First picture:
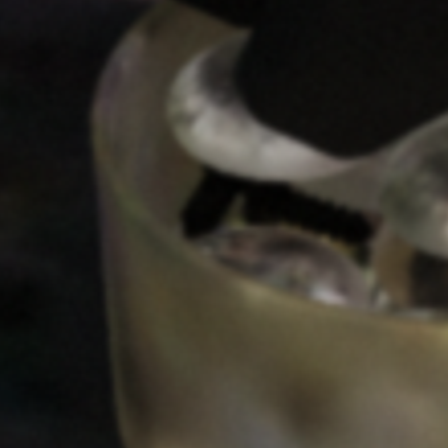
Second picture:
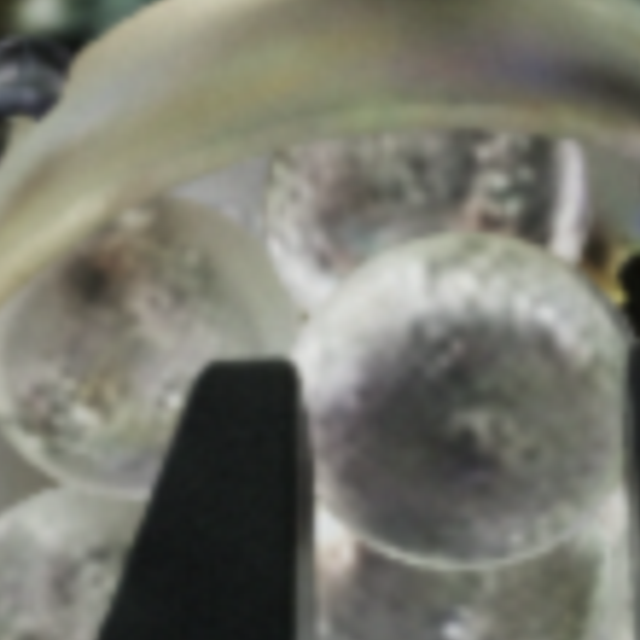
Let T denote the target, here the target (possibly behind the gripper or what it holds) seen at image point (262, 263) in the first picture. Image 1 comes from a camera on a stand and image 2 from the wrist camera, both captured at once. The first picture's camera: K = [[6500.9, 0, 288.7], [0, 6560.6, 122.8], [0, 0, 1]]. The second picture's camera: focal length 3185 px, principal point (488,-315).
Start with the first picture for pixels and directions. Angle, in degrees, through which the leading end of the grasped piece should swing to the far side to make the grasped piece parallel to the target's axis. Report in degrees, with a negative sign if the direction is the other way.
-1
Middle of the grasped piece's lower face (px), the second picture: (464,391)
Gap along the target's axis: 10.6 mm
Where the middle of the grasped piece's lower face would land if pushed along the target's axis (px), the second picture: (454,276)
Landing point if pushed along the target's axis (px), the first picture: (280,250)

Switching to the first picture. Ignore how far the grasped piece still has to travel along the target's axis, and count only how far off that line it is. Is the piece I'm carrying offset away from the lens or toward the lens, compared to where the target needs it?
It's offset away from the lens.
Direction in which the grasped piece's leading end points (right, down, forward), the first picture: [0.00, 0.84, 0.54]
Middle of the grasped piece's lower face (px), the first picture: (281,119)
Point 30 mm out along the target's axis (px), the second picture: (456,610)

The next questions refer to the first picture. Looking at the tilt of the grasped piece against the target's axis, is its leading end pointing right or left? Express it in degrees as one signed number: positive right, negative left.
0
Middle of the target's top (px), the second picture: (428,243)

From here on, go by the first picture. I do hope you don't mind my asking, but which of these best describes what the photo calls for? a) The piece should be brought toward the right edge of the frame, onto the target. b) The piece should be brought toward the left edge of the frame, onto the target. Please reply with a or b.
b

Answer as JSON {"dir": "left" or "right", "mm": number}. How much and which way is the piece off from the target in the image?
{"dir": "right", "mm": 1.2}
